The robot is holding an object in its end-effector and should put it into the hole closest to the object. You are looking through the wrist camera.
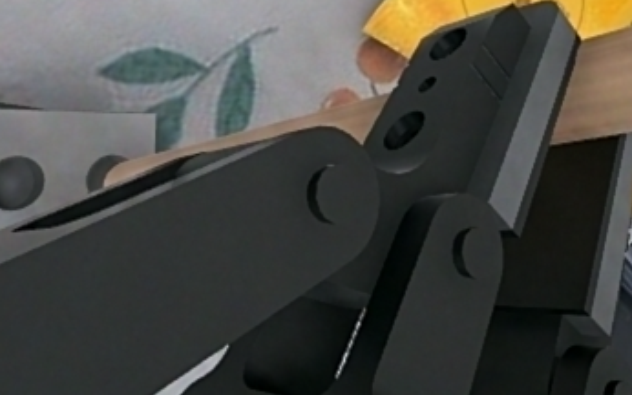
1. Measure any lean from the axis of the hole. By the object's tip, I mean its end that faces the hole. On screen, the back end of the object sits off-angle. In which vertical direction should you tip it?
Down
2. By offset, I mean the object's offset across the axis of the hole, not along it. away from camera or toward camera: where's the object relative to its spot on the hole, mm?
toward camera, 1.4 mm
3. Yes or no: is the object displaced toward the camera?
Yes
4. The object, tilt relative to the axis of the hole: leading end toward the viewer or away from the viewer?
Toward
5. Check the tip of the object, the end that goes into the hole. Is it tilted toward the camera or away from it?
Toward the camera
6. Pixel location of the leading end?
(127, 186)
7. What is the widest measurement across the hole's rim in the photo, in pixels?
52 px
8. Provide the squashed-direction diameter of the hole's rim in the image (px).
47 px
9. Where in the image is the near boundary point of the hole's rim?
(86, 180)
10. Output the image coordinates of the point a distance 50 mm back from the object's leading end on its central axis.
(216, 167)
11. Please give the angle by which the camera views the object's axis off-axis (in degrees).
24.9°
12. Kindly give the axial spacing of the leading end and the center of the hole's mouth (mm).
15.3 mm
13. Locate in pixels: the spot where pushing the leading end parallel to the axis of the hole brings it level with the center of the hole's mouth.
(107, 187)
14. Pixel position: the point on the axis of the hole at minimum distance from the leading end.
(132, 177)
